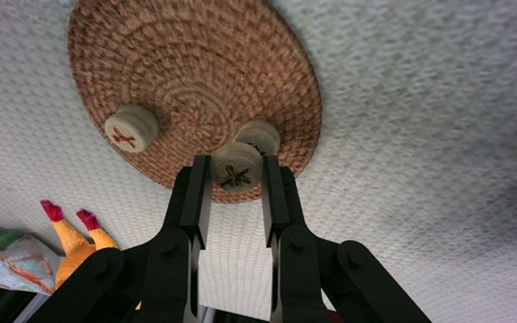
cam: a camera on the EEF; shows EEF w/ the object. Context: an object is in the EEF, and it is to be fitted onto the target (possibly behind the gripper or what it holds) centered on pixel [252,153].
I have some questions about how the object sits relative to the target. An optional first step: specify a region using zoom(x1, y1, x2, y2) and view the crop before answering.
zoom(160, 100, 280, 220)
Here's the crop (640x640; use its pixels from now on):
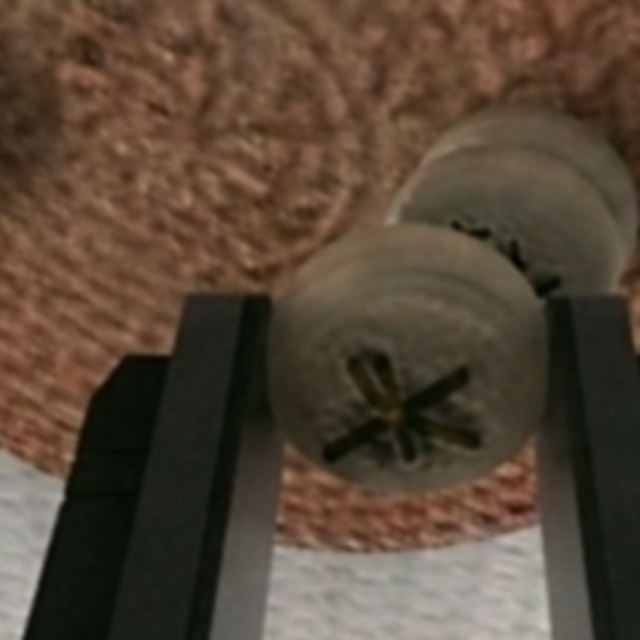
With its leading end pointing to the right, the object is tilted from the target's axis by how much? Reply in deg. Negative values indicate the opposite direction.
-10
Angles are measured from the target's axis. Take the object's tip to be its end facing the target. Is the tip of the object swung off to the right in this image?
No.
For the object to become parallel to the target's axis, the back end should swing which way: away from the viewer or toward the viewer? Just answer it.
Away
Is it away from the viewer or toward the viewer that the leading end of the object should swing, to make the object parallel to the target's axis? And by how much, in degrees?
Toward, 13 degrees
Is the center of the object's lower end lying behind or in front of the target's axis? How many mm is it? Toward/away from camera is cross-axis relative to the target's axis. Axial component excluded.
In front, 2.7 mm
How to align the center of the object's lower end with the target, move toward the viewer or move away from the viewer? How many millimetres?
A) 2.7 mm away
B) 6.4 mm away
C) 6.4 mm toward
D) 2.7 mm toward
A
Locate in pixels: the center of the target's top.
(491, 285)
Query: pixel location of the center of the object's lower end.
(410, 337)
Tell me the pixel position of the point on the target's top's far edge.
(462, 366)
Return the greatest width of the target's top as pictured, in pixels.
238 px
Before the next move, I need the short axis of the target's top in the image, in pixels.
180 px
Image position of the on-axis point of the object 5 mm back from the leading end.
(409, 366)
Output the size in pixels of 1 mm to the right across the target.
9.4
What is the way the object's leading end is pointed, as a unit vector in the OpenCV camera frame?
[-0.07, -0.52, 0.85]
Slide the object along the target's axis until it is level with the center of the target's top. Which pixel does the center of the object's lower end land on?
(443, 249)
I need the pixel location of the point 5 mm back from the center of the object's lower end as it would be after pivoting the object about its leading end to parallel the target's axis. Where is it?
(397, 373)
